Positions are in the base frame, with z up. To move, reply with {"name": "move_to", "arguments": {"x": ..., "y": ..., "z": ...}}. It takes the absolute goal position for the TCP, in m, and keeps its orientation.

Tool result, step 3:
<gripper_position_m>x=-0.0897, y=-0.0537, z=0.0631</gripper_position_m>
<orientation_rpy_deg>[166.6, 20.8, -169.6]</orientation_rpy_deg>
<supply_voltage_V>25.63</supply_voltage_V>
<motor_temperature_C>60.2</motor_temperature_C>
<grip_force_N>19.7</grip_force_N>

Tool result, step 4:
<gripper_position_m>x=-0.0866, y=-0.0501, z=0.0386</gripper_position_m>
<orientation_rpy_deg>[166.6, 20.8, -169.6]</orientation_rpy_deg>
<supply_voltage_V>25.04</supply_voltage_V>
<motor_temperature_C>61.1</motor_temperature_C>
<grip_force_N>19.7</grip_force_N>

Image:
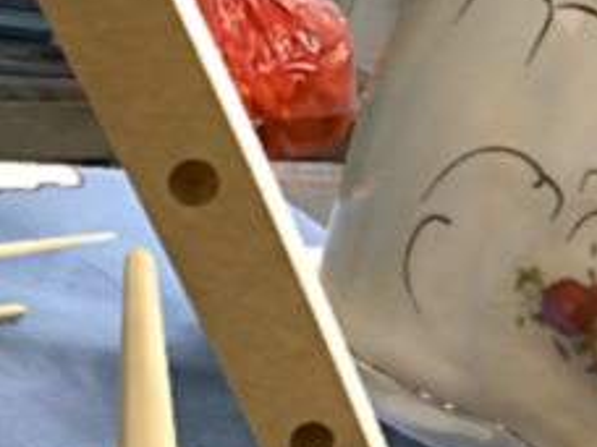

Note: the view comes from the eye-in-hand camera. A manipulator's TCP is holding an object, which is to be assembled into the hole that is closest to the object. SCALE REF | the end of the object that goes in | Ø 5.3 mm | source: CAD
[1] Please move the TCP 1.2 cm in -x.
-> {"name": "move_to", "arguments": {"x": -0.0986, "y": -0.0501, "z": 0.0386}}
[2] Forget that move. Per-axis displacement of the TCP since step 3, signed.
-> x=0.0031, y=0.0036, z=-0.0245
